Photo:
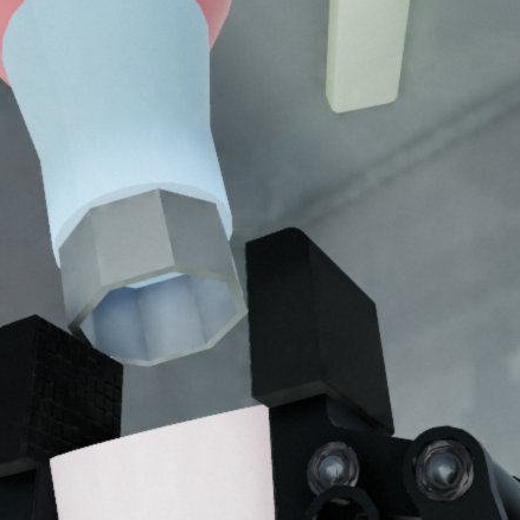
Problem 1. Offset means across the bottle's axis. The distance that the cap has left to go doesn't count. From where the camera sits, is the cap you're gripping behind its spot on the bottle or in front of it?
In front
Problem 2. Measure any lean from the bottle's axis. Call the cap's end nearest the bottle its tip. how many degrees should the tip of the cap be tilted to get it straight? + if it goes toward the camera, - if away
-22°
